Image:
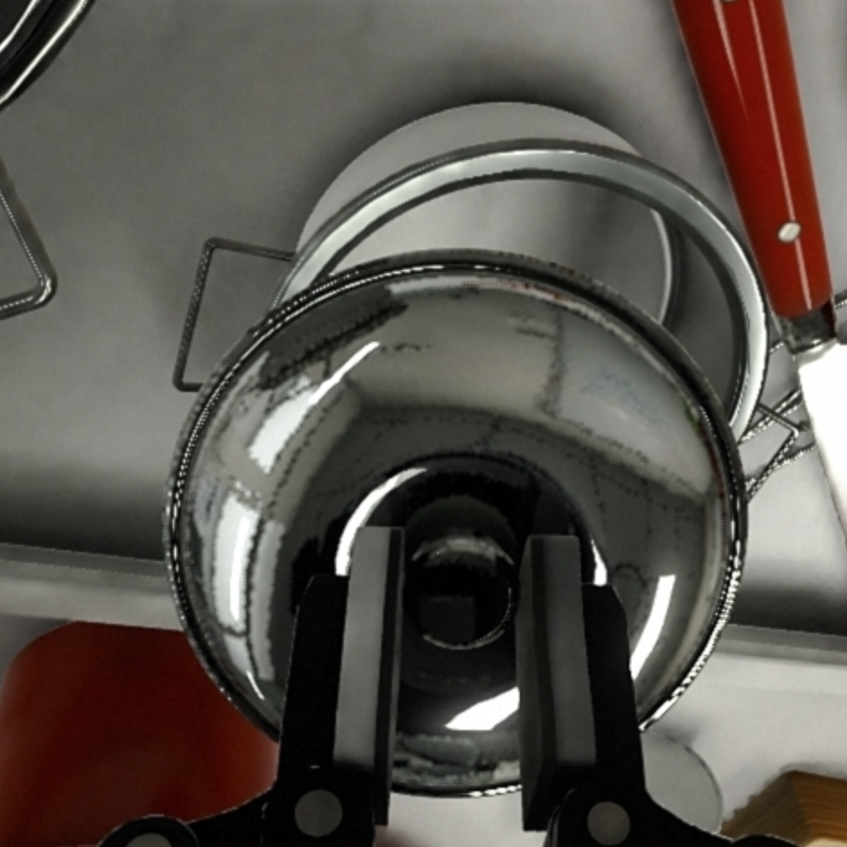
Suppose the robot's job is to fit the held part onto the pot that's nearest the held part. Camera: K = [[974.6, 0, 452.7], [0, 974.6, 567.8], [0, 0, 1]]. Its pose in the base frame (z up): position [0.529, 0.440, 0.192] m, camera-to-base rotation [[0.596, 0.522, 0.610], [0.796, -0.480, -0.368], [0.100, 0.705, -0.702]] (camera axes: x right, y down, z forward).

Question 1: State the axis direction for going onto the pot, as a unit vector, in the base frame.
[0.00, 0.00, -1.00]
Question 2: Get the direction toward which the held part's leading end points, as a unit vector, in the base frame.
[0.35, -0.18, -0.92]
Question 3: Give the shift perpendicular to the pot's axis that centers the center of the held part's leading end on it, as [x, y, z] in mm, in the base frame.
[8.8, 12.3, 0.0]
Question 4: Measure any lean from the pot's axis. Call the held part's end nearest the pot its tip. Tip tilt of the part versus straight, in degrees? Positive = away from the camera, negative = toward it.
+23°
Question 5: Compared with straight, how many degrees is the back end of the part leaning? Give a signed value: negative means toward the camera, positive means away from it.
-23°
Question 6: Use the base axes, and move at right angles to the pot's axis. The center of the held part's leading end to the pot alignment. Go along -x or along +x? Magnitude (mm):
8.8 mm +x
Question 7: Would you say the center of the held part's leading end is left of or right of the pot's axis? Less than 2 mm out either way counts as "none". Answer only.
left
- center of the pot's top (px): [514, 405]
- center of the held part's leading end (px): [456, 550]
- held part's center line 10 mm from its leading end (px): [459, 573]
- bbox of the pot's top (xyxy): [250, 145, 771, 584]
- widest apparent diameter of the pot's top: 527 px
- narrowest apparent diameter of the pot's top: 429 px
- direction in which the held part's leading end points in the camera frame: [-0.03, -0.38, 0.92]
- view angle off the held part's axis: 21°
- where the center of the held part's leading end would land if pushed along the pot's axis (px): [436, 411]
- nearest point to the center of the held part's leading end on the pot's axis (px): [548, 542]
